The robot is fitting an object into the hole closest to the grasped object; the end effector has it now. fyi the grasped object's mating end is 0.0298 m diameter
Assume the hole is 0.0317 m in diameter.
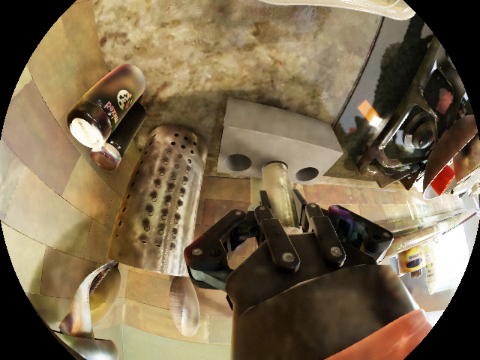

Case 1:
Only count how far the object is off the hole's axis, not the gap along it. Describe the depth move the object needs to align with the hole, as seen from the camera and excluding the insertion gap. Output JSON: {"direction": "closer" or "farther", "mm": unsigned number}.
{"direction": "farther", "mm": 4.1}

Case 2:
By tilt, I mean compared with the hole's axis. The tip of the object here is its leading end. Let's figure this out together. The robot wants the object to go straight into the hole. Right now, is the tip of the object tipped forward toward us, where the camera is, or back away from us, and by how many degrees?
Back away from us, 10 degrees.

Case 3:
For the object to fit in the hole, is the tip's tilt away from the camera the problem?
Yes

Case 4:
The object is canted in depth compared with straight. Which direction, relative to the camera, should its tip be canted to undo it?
Toward the camera

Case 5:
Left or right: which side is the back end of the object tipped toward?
Right
